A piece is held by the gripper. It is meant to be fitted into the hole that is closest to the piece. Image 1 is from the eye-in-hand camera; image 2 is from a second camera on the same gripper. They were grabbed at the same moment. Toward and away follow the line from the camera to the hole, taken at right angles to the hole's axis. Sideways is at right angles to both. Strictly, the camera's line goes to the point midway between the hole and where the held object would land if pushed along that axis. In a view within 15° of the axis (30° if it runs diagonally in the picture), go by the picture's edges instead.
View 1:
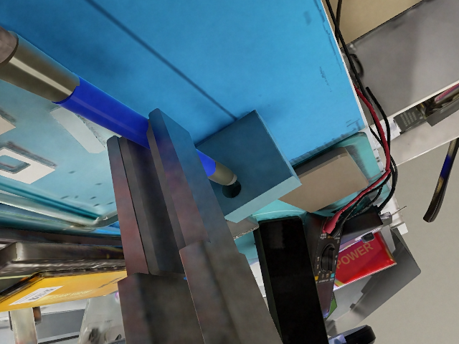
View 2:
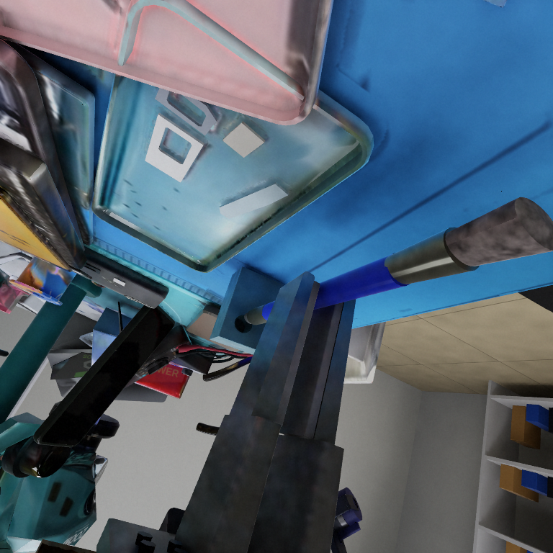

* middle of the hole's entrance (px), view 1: (231, 188)
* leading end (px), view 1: (229, 179)
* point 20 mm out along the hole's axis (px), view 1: (215, 180)
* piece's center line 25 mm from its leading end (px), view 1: (209, 168)
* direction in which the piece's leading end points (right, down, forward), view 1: [0.37, 0.22, 0.90]
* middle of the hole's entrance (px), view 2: (243, 324)
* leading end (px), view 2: (250, 318)
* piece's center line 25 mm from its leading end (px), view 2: (268, 312)
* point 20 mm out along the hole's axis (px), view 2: (256, 319)
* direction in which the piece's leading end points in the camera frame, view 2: [-0.41, 0.22, 0.88]
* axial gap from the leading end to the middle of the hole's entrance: 3 mm
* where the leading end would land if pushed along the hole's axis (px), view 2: (248, 319)
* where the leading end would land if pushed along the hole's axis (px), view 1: (232, 180)

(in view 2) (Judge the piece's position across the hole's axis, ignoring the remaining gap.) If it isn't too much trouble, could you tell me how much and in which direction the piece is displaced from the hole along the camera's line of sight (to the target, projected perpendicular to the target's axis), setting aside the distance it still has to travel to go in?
4 mm away from the camera

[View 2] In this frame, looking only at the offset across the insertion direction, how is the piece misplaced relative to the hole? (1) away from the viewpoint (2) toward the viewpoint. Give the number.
1

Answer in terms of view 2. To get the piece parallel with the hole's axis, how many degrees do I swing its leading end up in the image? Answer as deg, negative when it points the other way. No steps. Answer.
-1

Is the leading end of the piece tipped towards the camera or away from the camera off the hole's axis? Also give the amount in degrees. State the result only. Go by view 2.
1° away

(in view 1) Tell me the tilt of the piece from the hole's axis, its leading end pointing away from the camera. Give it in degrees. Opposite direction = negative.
1
